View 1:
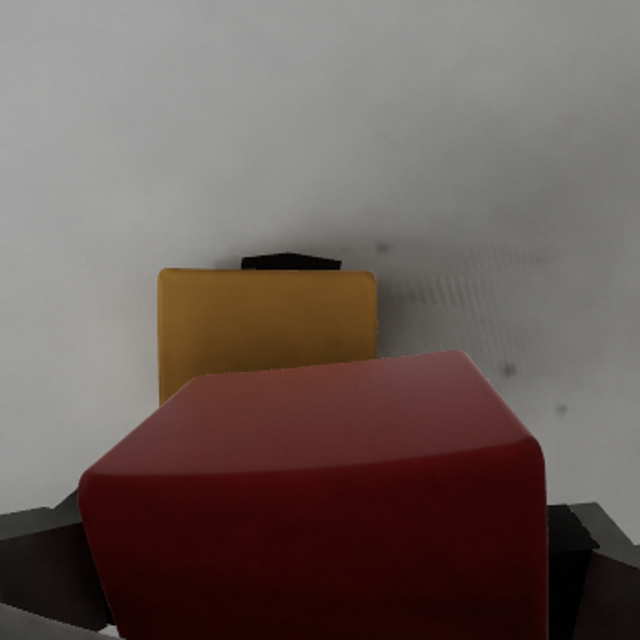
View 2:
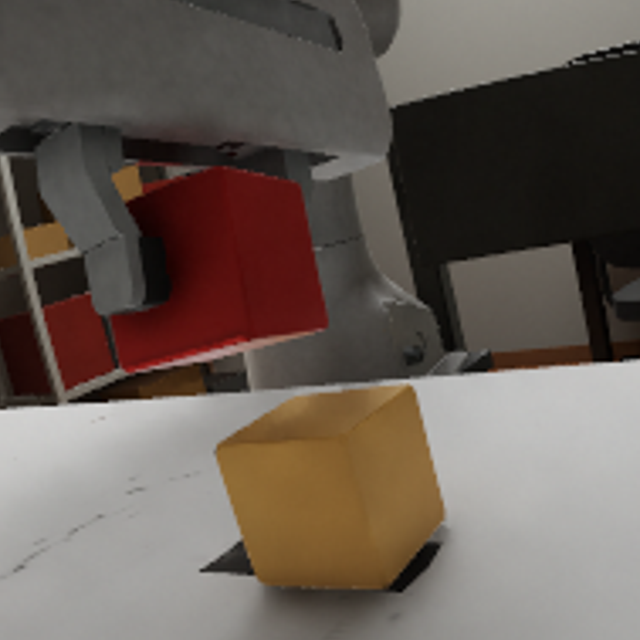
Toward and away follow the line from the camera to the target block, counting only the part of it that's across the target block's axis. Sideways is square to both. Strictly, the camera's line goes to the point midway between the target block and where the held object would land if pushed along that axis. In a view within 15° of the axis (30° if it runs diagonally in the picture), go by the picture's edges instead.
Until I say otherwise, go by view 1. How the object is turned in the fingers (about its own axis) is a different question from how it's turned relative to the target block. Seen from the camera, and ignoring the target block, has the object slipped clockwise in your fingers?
No
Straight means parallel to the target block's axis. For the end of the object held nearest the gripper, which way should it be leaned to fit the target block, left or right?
right
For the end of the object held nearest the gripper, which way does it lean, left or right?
left
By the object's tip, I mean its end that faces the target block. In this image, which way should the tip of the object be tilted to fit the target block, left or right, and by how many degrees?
Left, 10 degrees
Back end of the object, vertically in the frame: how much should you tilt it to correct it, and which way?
5°, up
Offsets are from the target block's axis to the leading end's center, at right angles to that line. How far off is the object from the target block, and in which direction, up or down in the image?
15.7 mm down
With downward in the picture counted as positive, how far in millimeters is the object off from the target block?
+15.7 mm
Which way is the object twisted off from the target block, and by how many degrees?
Counterclockwise, 7°
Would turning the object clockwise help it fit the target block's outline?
Yes.
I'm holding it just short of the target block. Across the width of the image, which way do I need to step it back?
To the left.
